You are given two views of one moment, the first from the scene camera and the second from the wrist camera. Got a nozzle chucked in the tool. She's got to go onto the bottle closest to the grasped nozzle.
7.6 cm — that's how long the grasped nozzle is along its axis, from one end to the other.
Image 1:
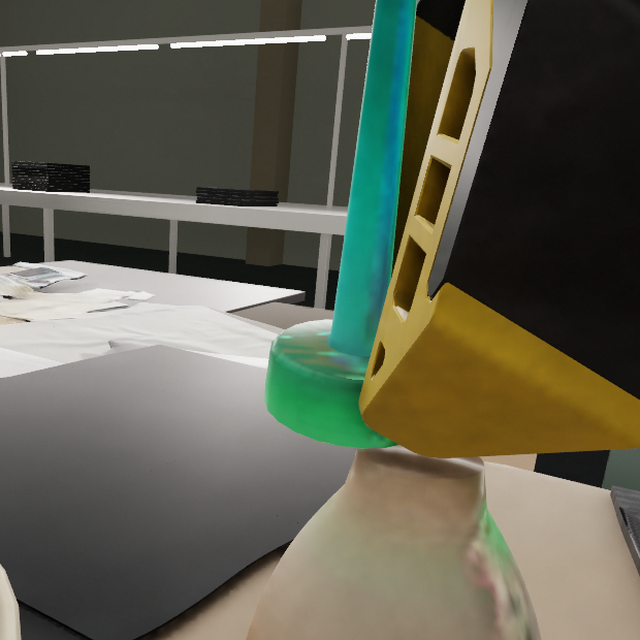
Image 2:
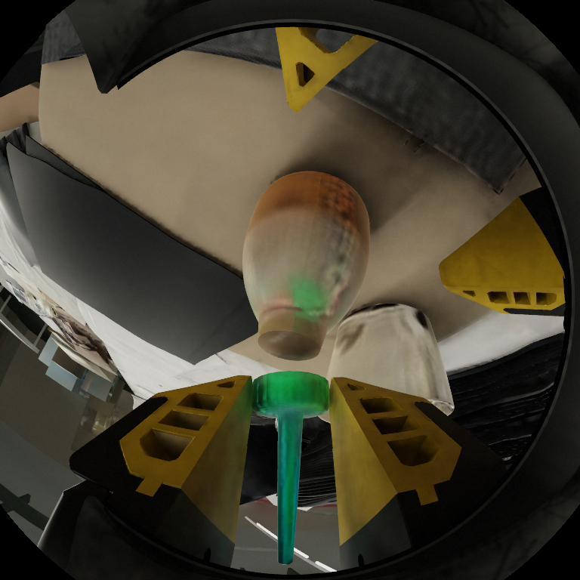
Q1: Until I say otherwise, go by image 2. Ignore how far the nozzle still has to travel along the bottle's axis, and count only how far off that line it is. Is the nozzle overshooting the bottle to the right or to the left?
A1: right
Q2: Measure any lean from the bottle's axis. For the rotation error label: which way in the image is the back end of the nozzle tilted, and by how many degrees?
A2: Right, 10°
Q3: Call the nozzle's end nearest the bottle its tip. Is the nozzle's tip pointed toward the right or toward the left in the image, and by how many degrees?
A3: Toward the left, 10°
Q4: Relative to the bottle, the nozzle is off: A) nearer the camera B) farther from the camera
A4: B
